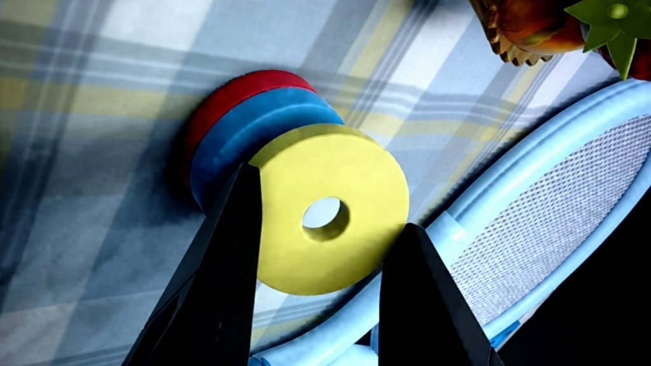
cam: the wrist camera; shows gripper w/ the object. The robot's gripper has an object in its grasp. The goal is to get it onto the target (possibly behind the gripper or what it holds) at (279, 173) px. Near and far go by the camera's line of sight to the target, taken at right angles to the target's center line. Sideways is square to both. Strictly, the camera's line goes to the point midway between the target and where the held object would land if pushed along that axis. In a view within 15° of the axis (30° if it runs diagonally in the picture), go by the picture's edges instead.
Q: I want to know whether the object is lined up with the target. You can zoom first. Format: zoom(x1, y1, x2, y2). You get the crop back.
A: zoom(120, 40, 410, 330)
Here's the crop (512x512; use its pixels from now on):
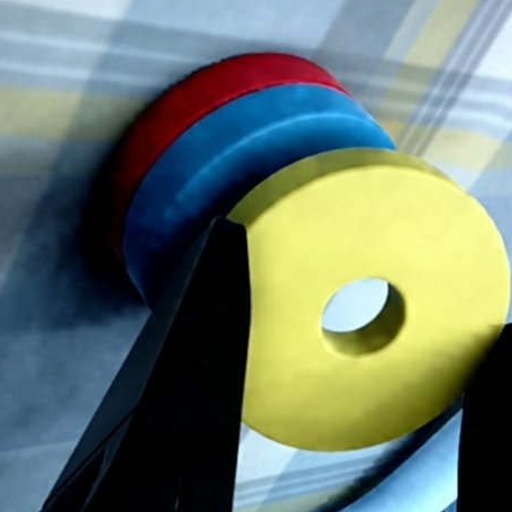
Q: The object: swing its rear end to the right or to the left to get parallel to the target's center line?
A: right
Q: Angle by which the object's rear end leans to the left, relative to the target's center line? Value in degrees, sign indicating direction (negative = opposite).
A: 3
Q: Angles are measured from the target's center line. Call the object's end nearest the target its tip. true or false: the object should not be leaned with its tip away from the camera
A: true
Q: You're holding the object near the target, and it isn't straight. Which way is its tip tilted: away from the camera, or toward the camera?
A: away
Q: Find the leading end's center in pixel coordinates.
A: [346, 292]
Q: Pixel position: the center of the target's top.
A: [280, 235]
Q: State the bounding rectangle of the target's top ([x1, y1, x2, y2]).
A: [143, 113, 402, 342]
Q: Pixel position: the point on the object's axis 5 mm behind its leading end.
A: [357, 309]
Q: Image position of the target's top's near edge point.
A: [217, 156]
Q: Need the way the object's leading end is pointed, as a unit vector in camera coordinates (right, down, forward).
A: [-0.31, -0.41, 0.86]
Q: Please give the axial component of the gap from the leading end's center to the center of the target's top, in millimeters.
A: 14.8 mm
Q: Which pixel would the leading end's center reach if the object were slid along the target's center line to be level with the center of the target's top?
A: [294, 227]
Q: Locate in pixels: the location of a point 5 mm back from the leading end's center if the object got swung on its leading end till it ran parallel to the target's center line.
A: [365, 316]
